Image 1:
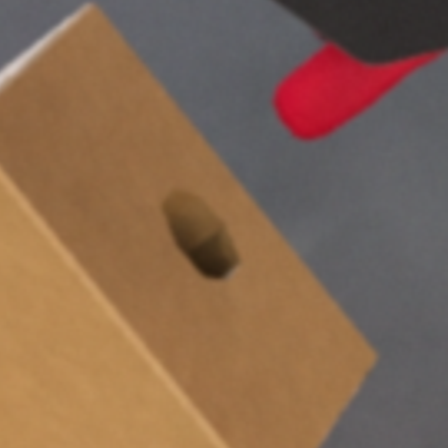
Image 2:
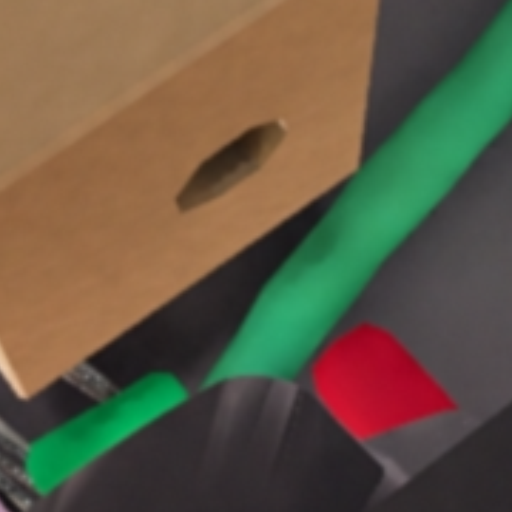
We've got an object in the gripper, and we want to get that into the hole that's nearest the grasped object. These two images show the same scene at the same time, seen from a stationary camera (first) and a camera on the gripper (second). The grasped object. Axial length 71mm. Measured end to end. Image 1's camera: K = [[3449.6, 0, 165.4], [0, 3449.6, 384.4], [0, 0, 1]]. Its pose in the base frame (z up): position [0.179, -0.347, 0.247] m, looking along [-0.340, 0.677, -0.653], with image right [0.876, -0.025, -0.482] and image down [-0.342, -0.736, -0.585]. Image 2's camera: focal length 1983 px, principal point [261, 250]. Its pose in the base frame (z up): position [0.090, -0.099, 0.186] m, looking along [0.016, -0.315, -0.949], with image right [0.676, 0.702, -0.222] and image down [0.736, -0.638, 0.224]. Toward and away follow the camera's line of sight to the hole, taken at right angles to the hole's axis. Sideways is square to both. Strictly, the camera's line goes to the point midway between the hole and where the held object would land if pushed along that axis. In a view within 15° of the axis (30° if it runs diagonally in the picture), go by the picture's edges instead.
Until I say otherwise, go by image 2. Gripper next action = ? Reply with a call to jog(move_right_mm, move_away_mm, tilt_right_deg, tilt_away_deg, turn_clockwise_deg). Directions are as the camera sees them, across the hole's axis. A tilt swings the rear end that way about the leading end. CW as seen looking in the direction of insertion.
jog(1.6, 4.4, -1, -2, 0)

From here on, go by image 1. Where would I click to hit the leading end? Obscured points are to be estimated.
[286, 119]

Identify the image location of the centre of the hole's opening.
[201, 235]

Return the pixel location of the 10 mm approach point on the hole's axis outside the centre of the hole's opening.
[286, 174]

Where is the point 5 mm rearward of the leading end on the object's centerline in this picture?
[332, 88]

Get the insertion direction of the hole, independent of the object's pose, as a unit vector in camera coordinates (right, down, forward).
[-0.71, 0.49, 0.51]

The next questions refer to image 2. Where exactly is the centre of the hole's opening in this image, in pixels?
[231, 166]

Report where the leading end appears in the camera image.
[334, 341]

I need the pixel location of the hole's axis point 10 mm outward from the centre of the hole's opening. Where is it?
[321, 283]

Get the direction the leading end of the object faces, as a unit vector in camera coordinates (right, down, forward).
[-0.61, -0.77, 0.21]

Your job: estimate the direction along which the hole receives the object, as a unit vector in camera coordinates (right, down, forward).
[-0.59, -0.77, 0.25]

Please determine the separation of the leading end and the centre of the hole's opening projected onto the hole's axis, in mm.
14 mm

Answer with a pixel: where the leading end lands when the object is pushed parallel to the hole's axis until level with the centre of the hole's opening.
[199, 165]

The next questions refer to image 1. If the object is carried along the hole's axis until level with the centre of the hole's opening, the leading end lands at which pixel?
[162, 209]
